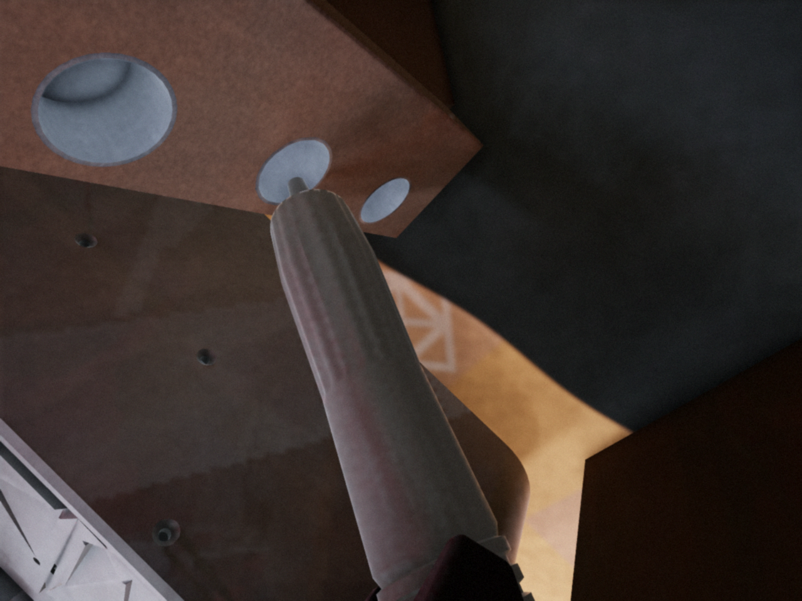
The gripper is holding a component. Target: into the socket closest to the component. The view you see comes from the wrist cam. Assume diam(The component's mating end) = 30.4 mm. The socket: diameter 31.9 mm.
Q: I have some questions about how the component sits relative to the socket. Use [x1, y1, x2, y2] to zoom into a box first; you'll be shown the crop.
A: [140, 100, 460, 420]
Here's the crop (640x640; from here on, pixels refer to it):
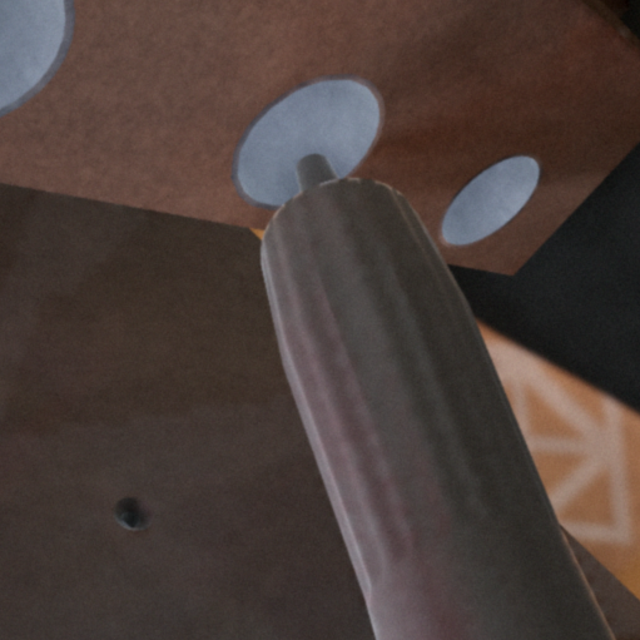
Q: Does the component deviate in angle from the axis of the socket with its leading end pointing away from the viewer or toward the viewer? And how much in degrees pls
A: 16° away
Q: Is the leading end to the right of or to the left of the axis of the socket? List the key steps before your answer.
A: Leading end at (313, 168), socket at (310, 145)
Gap along the axis ≈ 5.2 mm
Pushed straight in, it lands at (299, 150)
Its miss has a component of 12.0 px to the left
Scale that way ≈ 5.06 px/mm
Offset = 12.0 / 5.06 = 2.4 mm
Answer: left
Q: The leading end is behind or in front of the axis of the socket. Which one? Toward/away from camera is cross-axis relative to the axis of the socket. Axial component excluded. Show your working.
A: Leading end at (313, 168), socket at (310, 145)
Gap along the axis ≈ 5.2 mm
Pushed straight in, it lands at (299, 150)
Its miss has a component of 2.8 px toward the viewer
Scale that way ≈ 3.12 px/mm
Offset = 2.8 / 3.12 = 0.9 mm
Answer: in front
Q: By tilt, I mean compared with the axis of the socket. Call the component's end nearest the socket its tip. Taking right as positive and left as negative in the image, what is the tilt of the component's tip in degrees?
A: 11°
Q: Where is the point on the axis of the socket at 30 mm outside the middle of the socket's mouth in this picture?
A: (393, 253)
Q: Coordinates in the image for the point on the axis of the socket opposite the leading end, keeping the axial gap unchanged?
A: (324, 163)
